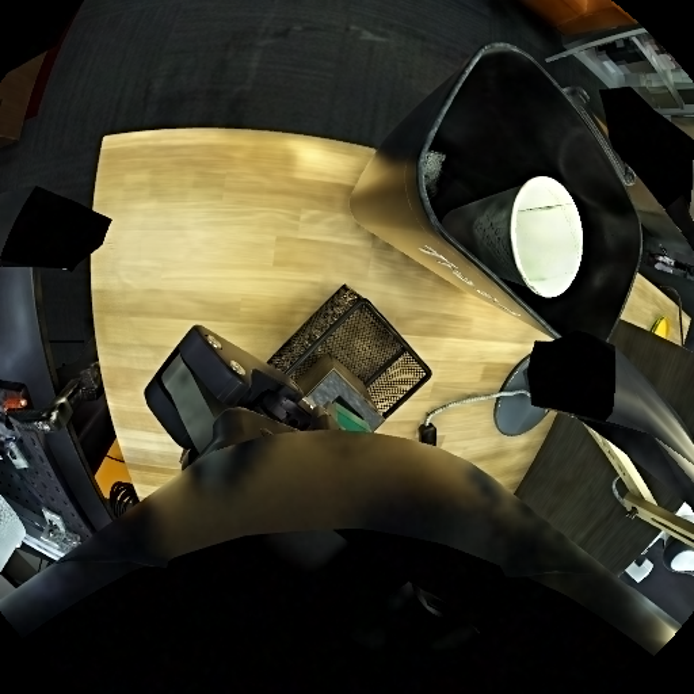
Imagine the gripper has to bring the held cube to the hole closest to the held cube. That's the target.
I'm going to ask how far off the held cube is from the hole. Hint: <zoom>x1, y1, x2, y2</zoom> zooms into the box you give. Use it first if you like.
<zoom>270, 340, 410, 480</zoom>
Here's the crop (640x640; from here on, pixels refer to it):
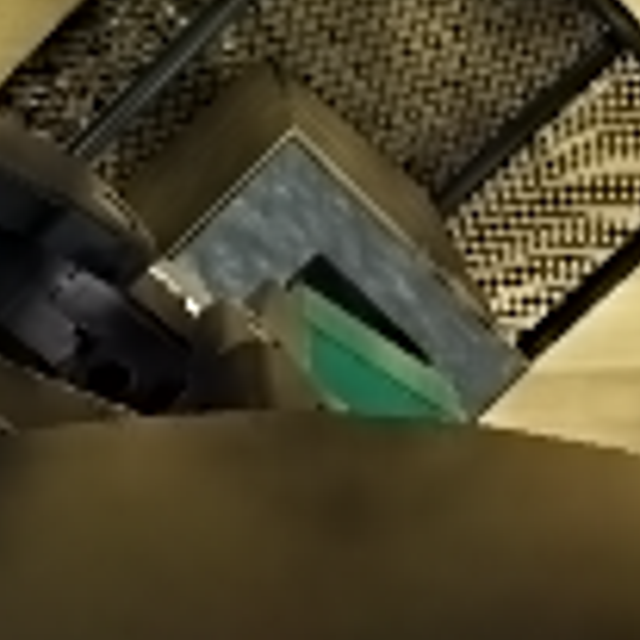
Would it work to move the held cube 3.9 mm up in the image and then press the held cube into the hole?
No. That move goes the wrong way. Twist the held cube 10 degrees clockwise, as seen from its back end. Shift the held cube 3.9 mm down in the image. Then push it straight in.
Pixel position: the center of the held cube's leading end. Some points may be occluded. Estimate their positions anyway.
[322, 405]
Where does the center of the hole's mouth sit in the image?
[320, 363]
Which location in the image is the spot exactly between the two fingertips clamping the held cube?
[315, 442]
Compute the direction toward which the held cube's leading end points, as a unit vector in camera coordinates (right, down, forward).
[-0.02, 0.02, 1.00]
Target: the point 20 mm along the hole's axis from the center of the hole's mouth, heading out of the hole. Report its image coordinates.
[321, 391]
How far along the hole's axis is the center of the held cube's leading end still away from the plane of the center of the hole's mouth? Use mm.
Hard to tell when looking along the axis: probably 34 to 58 mm. A side view would settle it.
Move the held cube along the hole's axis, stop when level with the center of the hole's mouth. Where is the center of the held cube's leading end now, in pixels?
[321, 341]
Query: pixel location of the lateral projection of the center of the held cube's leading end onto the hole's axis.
[321, 433]
